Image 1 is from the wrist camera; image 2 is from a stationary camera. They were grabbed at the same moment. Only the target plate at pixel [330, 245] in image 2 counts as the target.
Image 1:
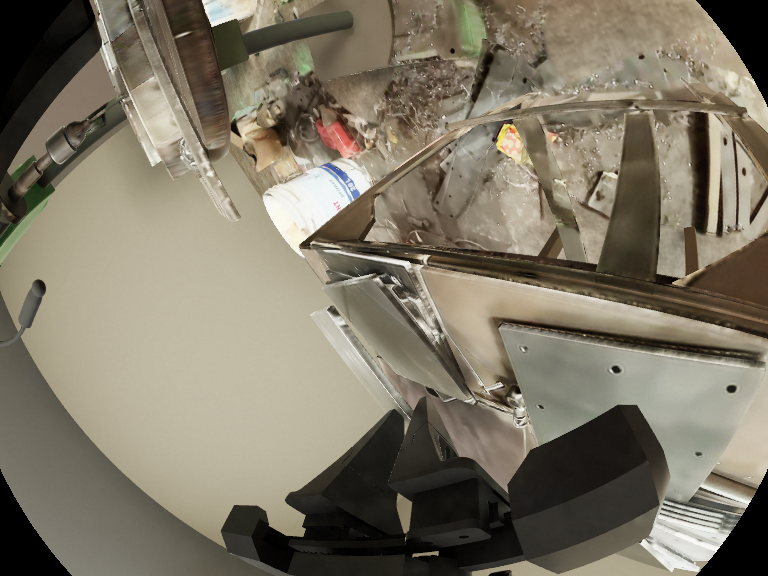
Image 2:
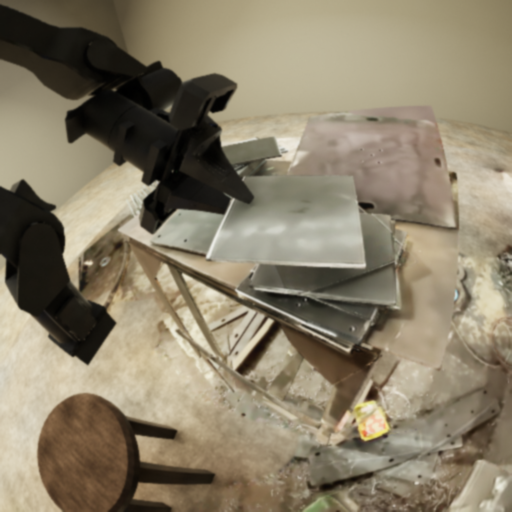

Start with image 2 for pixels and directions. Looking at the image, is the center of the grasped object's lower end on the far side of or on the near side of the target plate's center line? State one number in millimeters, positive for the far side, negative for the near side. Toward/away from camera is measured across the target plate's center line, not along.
7
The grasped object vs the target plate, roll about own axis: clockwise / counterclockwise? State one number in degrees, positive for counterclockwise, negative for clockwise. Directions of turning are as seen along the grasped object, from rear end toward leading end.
7
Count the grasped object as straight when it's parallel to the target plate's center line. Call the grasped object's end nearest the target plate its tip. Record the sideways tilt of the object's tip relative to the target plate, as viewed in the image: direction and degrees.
Left, 3°
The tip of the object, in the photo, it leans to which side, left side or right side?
left
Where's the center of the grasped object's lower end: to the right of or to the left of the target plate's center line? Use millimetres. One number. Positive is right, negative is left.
-35
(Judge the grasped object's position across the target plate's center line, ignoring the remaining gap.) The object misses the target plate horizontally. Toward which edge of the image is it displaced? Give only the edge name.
left
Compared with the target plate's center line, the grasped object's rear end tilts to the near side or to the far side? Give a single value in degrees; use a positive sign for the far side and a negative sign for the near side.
-6
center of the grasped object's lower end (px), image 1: [374, 381]
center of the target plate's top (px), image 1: [387, 340]
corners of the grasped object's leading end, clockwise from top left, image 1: [313, 312], [333, 304], [465, 472], [393, 416]
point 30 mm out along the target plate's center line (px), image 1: [362, 366]
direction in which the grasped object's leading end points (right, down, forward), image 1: [0.76, -0.57, 0.32]
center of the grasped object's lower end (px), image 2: [290, 213]
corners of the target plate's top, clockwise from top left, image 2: [285, 209], [390, 214], [397, 303], [248, 286]
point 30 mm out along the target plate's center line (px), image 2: [329, 219]
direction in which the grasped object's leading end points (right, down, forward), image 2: [0.16, 0.67, 0.73]
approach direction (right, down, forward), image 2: [0.20, 0.74, 0.64]
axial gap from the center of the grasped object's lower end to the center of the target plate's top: 37 mm
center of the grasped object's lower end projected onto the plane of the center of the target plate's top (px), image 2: [295, 243]
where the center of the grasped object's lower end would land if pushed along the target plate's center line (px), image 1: [408, 344]
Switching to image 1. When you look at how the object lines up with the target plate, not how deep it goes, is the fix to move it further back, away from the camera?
Yes
